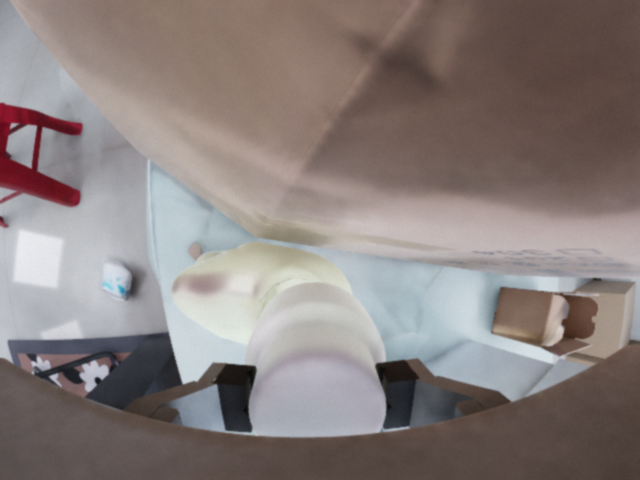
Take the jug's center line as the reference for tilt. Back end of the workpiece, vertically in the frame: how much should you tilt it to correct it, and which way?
3°, up
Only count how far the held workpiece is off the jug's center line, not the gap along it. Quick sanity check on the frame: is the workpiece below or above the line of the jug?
Below
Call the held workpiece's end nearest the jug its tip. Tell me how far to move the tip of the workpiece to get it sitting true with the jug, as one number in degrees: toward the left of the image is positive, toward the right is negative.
13°
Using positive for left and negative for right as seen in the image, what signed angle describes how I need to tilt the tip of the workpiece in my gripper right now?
13°
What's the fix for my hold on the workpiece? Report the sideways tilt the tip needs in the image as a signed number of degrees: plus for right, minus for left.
-13°
